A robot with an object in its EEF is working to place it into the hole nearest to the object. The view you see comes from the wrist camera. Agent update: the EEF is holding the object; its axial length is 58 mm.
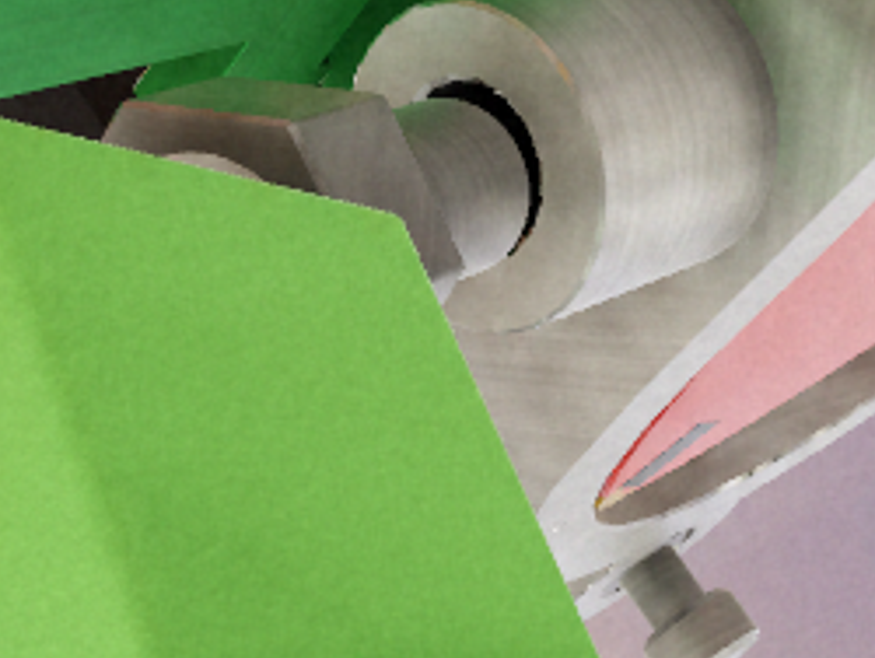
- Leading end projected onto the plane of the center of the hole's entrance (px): [515, 166]
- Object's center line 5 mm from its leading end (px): [408, 201]
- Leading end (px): [451, 185]
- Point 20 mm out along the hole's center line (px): [211, 242]
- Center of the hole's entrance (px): [469, 169]
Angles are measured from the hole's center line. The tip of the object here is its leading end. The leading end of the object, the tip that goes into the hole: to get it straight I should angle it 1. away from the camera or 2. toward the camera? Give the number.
2
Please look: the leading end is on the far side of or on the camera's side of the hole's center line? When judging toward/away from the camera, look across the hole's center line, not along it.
Camera's side
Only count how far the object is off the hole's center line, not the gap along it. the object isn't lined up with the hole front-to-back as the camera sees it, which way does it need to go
back, away from the camera
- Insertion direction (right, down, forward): [0.60, -0.20, 0.78]
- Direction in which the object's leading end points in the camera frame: [0.37, -0.18, 0.91]
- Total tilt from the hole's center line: 15°
